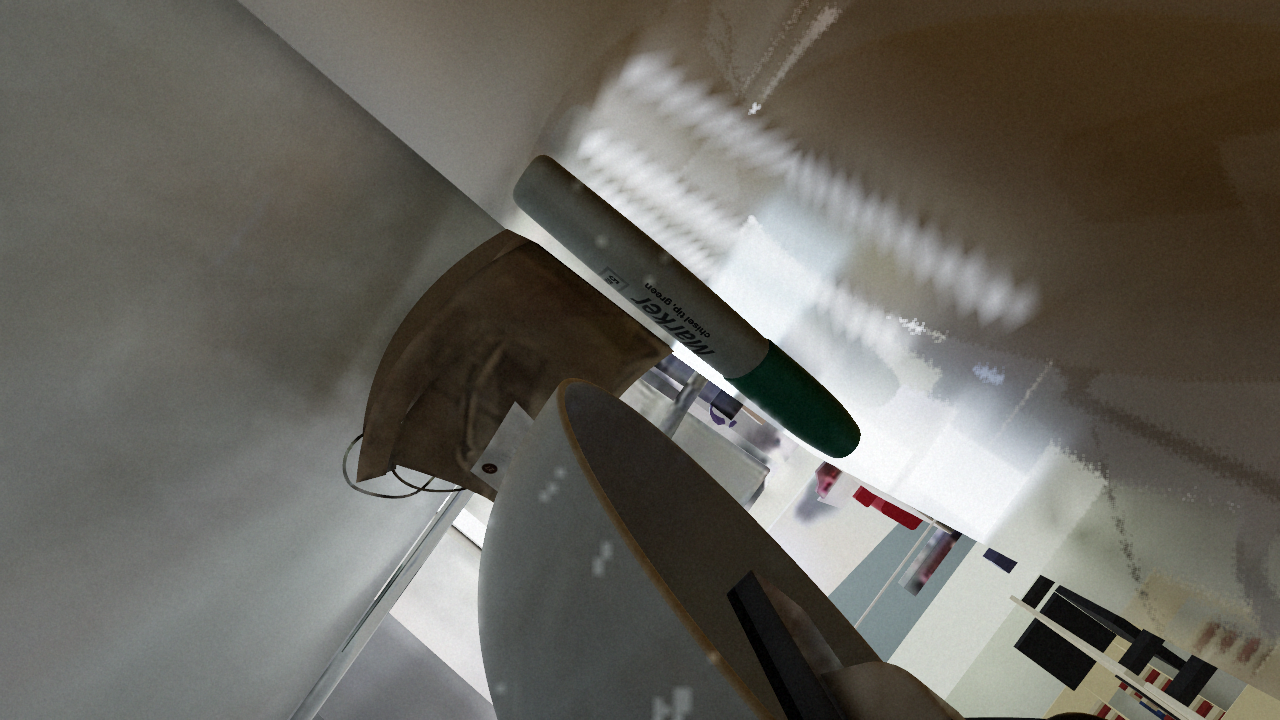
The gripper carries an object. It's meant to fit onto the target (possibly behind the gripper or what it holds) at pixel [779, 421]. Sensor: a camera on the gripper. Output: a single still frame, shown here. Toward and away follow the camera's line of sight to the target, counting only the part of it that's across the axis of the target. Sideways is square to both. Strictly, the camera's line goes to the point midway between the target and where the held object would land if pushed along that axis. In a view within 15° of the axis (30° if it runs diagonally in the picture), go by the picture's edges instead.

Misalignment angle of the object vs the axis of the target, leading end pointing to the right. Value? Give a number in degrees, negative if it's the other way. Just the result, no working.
+8
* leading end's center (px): (755, 554)
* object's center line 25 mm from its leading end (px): (703, 606)
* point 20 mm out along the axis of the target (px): (745, 467)
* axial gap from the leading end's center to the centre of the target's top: 41.5 mm
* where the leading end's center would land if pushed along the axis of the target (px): (828, 455)
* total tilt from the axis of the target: 8 degrees
